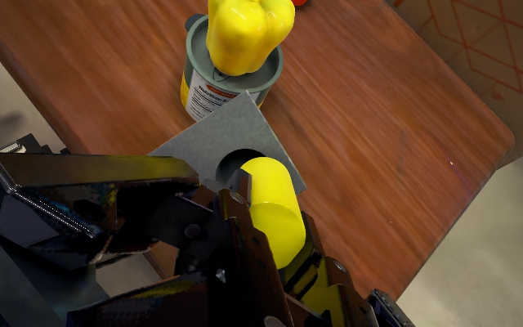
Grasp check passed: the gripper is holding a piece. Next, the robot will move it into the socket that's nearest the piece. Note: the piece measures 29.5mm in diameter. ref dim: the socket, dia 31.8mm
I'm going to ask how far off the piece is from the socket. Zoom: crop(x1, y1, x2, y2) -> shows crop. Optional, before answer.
crop(210, 120, 350, 260)
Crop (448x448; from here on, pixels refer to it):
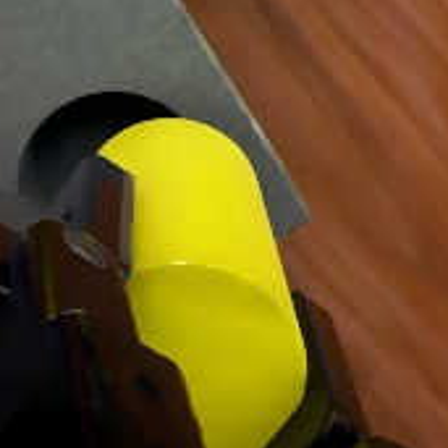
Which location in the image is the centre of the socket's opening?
(113, 185)
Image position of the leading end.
(169, 203)
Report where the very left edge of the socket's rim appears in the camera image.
(17, 186)
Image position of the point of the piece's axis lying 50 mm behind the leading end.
(179, 345)
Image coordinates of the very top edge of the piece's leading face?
(169, 116)
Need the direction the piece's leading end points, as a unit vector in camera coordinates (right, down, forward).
[-0.02, -0.30, 0.95]
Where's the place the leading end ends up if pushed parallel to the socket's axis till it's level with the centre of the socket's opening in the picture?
(168, 198)
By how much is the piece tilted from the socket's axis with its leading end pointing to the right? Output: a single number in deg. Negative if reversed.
0
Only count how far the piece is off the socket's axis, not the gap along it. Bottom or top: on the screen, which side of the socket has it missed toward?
bottom
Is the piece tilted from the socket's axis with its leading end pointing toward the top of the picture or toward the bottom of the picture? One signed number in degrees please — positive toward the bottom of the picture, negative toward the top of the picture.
-5
